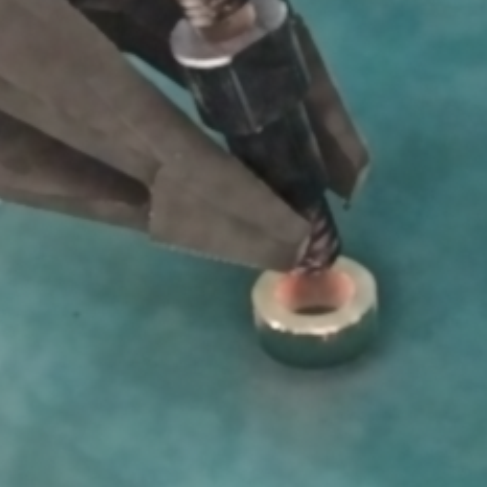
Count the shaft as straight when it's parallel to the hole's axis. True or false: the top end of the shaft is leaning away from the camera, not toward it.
False

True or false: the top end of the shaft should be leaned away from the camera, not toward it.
True

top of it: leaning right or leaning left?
left

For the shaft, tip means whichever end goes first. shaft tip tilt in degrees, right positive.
12

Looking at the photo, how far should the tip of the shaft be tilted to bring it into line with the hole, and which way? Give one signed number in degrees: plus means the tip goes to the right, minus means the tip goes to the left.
-12°
